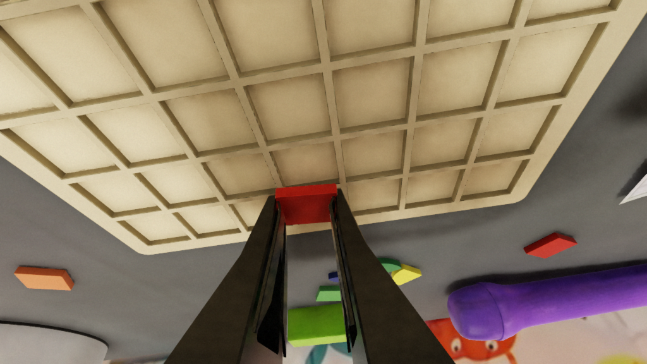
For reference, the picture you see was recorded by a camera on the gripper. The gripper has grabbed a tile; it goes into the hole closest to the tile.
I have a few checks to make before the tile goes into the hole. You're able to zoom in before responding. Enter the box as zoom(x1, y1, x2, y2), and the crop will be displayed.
zoom(220, 130, 360, 270)
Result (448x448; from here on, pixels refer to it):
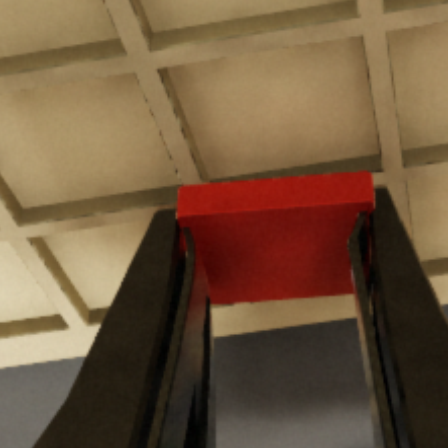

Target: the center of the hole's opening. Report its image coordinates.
(278, 123)

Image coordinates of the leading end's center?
(284, 227)

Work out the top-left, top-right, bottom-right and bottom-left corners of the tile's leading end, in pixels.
(176, 184), (372, 168), (376, 264), (210, 277)

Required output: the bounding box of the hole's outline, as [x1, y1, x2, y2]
[158, 36, 383, 197]

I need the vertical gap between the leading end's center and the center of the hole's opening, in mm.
10.2

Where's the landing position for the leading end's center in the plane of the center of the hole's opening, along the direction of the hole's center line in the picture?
(281, 172)

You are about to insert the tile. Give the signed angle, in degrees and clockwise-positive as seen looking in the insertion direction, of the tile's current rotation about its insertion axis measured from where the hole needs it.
+4°

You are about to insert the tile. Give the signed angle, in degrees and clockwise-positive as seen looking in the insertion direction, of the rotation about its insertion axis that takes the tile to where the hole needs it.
-4°

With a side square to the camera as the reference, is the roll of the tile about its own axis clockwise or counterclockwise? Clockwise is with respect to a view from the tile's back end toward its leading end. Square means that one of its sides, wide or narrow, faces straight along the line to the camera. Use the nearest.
counterclockwise

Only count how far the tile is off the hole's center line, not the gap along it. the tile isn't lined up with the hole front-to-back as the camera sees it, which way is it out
back, away from the camera

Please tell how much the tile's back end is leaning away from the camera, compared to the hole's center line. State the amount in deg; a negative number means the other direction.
6
